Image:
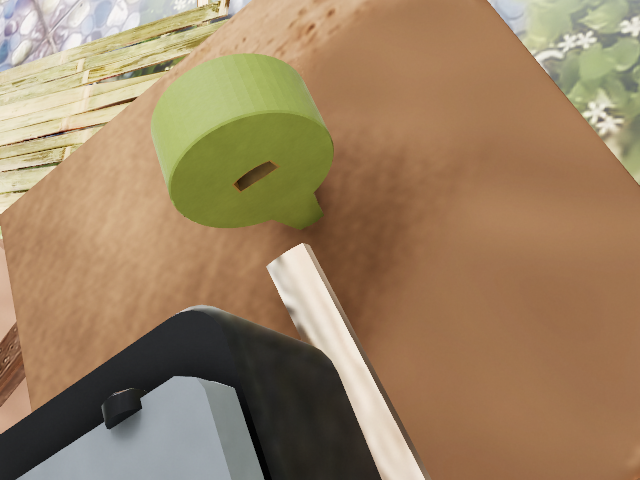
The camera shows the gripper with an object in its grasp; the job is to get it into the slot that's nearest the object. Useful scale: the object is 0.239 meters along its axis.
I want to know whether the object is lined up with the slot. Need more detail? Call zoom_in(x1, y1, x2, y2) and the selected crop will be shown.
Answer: zoom_in(140, 100, 470, 430)
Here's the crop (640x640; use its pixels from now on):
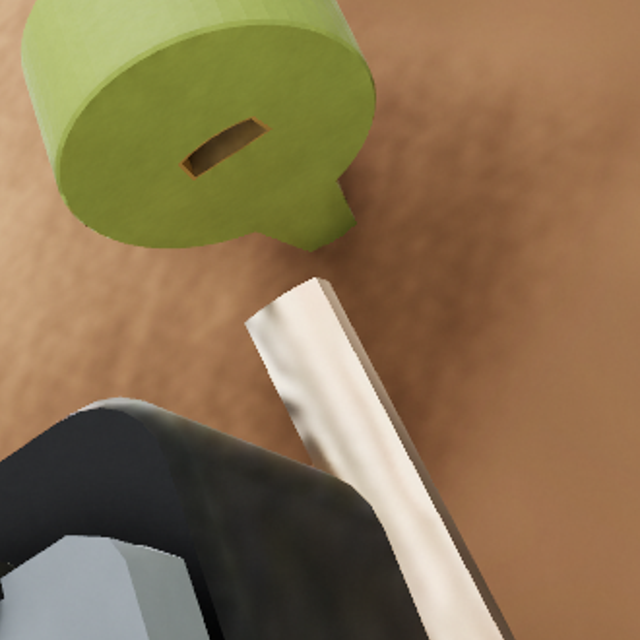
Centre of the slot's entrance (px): x=221, y=146
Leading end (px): x=284, y=302
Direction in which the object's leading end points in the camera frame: [-0.44, -0.82, 0.37]
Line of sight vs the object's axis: 68 deg
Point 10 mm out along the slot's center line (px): x=241, y=195
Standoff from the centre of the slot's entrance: 29.9 mm
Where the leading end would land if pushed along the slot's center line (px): x=222, y=145
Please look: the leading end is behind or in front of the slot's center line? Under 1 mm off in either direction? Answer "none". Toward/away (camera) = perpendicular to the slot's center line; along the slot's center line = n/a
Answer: none
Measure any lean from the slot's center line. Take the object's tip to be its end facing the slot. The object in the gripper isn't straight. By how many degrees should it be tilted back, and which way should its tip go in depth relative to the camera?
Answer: 9°, tip away from the camera
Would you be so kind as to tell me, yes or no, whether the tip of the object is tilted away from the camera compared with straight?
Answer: No
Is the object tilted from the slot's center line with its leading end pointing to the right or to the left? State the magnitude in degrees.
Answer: Left, 5 deg
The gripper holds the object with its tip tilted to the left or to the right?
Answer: The tip is tilted to the left.
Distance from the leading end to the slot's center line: 0.2 mm
